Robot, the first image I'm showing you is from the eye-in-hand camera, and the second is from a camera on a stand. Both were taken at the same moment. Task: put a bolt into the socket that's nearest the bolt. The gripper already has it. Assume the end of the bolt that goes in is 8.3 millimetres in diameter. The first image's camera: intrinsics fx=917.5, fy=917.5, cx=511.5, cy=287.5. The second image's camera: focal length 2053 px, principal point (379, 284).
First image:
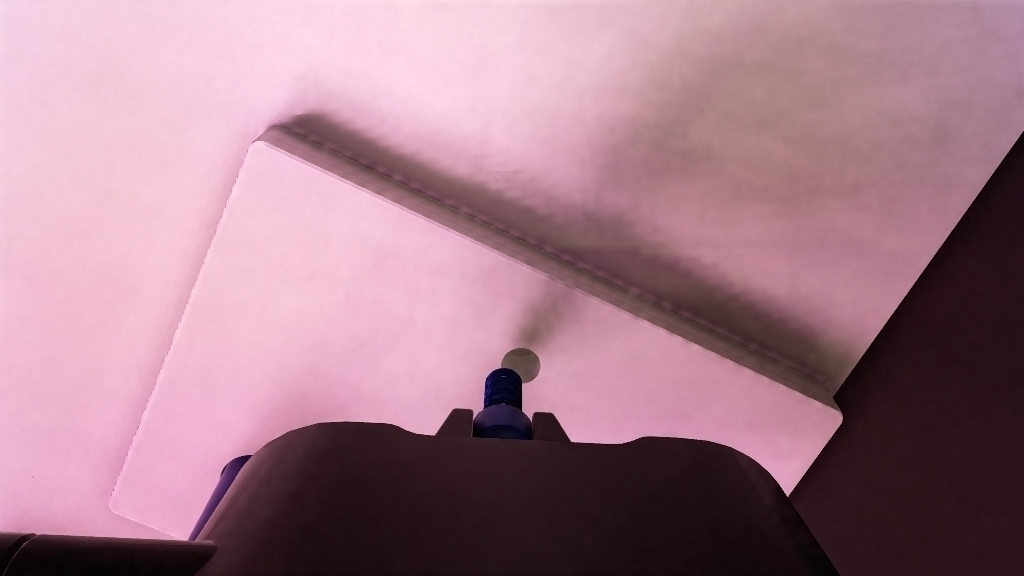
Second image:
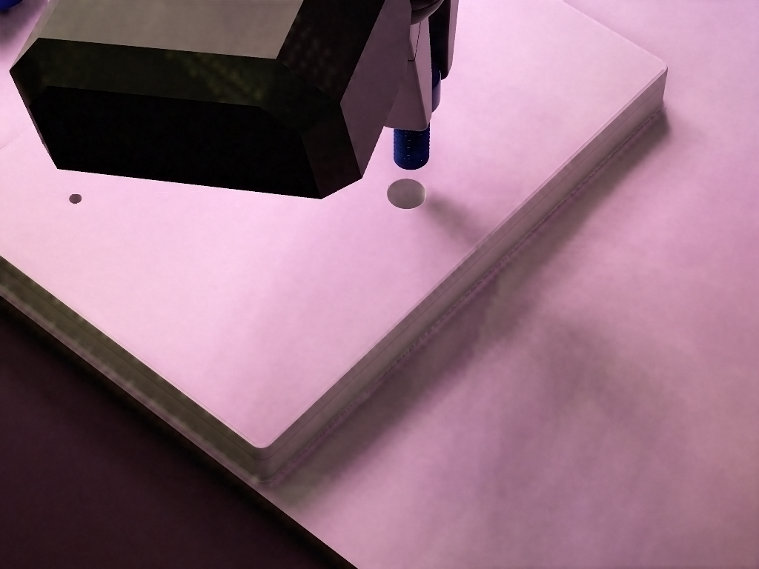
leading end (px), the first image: (503, 383)
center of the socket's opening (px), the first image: (521, 366)
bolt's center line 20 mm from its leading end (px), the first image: (501, 429)
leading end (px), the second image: (411, 157)
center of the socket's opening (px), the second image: (406, 193)
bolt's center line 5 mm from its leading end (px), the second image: (411, 143)
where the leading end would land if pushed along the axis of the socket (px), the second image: (410, 181)
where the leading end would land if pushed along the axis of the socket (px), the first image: (504, 365)
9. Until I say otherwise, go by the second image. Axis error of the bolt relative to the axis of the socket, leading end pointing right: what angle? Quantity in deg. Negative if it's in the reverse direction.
-0.1
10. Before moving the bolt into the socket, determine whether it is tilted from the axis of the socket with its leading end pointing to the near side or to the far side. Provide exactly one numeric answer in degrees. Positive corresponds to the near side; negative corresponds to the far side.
+0.6
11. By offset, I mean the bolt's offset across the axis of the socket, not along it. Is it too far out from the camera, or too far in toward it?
Too far out from the camera, 3.8 mm.
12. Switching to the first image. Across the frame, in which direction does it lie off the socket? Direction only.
left
